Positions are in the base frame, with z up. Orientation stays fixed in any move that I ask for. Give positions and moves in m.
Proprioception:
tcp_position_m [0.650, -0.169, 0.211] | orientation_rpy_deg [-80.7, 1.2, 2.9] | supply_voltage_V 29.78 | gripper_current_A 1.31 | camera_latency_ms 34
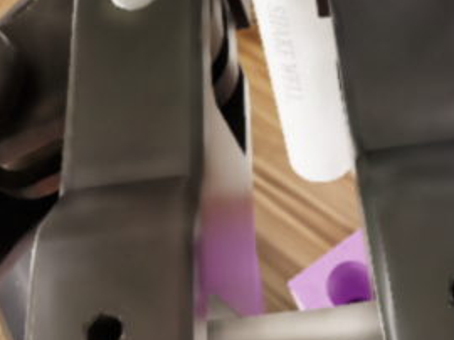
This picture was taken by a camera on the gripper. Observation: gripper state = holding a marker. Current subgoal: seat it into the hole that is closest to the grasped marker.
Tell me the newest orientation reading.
[-80.7, 1.2, 2.9]
